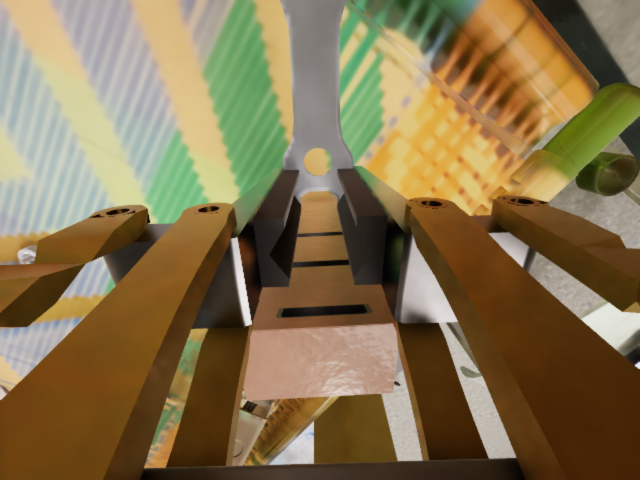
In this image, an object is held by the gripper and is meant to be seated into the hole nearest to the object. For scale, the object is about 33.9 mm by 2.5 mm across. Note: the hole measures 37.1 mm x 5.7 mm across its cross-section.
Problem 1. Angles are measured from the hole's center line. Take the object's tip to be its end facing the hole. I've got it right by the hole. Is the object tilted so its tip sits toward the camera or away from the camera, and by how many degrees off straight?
Tip away from the camera, 4.4°
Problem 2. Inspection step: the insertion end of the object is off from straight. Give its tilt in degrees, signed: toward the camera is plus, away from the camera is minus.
-4.4°
